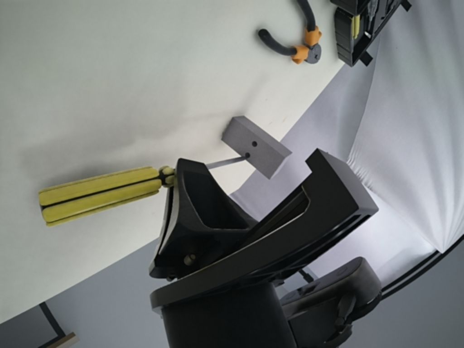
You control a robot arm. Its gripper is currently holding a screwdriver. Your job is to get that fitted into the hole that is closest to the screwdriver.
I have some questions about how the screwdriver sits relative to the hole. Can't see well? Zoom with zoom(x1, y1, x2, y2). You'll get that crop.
zoom(200, 110, 300, 210)
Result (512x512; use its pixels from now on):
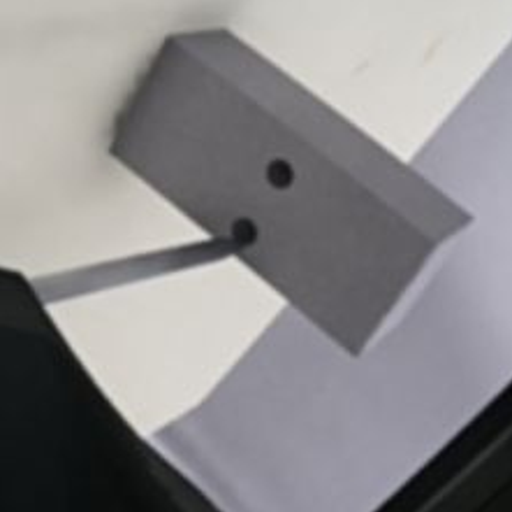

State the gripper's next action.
Tilt the screwdriver's tail end 7° down in the image, pivoting on its leading end. Shift the screwdriver 2.0 mm up in the image. Then slide it straight in.
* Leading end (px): (243, 243)
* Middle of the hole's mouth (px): (244, 231)
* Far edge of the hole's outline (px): (233, 237)
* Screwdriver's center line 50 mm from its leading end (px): (75, 282)
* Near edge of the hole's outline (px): (256, 226)
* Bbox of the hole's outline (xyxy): [231, 217, 257, 246]
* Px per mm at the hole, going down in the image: 5.1
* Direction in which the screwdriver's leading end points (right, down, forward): [0.59, -0.19, 0.78]
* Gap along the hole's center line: 1.7 mm
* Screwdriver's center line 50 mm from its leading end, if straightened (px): (93, 315)
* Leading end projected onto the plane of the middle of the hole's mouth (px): (247, 241)
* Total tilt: 7°
